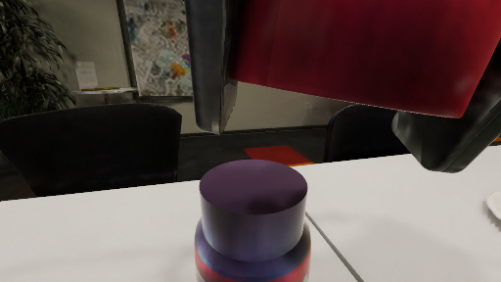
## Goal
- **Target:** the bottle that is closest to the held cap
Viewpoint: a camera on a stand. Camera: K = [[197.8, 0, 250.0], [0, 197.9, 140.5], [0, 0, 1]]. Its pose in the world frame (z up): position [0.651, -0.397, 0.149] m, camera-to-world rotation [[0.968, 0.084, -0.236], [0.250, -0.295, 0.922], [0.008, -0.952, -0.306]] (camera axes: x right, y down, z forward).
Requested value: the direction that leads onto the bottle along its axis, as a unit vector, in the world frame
[0.00, 0.00, -1.00]
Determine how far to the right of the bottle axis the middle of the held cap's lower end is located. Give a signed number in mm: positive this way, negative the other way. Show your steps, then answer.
Lower end at [327, 94], bottle at [253, 180]
Gap along the axis ≈ 34.7 mm
Pushed straight on, it lands at [313, 207]
Its miss has a component of 60.8 px to the right
Scale that way ≈ 2.86 px/mm
Offset = 60.8 / 2.86 = 21.3 mm
Final answer: 21.3
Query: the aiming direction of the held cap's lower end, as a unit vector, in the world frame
[-0.14, -0.03, -0.99]
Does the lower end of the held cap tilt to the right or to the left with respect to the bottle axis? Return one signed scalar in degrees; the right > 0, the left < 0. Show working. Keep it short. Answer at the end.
Lower end at [327, 94]
20 mm back along its center line: [351, 6]
If it were straight, that would be at [338, 5]
The difference has a component of 13.5 px to the right
At about 4.64 px/mm, that's 13.5 / 4.64 = 2.9 mm
Its top leans asin(2.9 / 20) = 8° that way, so its lower end points to the left
Final answer: -8
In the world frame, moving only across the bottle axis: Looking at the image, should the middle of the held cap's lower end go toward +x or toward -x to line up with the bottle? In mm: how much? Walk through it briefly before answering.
Move to the right ≈ -21.3 mm, along [1.00, 0.08, 0.00]
Move further from the camera ≈ 13.6 mm, along [-0.08, 1.00, 0.00]
x: -21.3 × 1.0 + 13.6 × -0.08 = -22.4 mm
Final answer: 22.4 mm -x
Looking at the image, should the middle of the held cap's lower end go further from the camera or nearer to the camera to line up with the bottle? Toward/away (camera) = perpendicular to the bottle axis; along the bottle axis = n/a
Further
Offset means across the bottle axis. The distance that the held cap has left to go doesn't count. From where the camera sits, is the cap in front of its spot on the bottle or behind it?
in front
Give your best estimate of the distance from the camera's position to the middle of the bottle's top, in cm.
8.0 cm
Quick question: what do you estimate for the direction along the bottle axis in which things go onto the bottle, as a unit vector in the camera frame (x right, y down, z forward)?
[-0.01, 0.95, 0.31]
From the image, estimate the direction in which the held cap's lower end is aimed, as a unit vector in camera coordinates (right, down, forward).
[-0.16, 0.94, 0.31]
